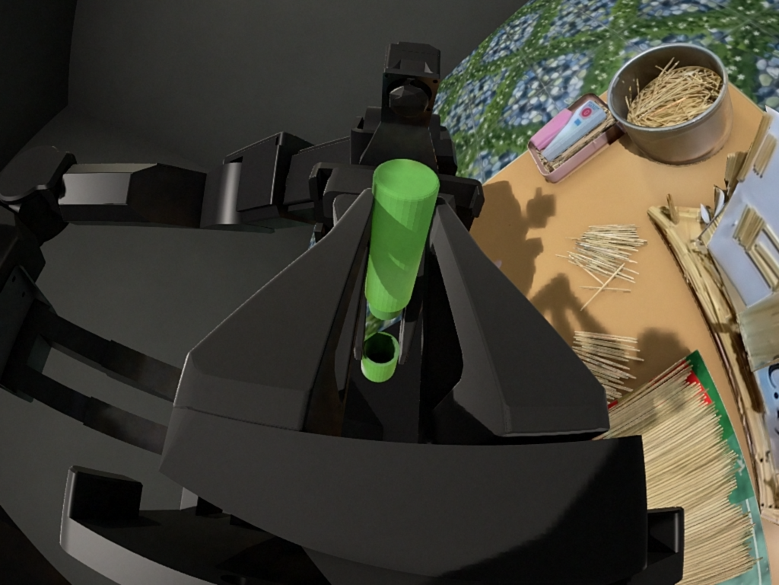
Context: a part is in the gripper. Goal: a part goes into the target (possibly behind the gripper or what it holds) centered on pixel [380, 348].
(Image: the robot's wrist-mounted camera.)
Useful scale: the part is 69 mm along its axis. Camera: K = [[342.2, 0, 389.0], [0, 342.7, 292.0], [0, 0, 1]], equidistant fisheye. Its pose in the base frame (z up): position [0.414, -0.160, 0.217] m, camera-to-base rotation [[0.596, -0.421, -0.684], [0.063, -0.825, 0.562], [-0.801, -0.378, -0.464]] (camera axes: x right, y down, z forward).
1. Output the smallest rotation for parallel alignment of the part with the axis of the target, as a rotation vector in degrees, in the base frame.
[0, -1, 0]
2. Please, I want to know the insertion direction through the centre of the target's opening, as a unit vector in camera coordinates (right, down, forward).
[-0.08, 0.56, 0.83]
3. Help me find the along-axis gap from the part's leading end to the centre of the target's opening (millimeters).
29.3 mm
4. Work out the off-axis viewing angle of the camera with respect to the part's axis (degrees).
32°
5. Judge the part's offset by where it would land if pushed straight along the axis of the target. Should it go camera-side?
Yes.
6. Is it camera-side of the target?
No.
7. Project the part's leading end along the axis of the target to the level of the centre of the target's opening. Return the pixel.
x=381, y=335
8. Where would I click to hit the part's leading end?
x=385, y=305
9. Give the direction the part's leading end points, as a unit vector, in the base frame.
[-0.86, 0.00, -0.52]
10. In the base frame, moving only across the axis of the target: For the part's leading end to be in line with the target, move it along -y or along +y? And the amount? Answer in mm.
-y, 7.2 mm
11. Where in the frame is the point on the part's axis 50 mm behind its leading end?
x=399, y=222
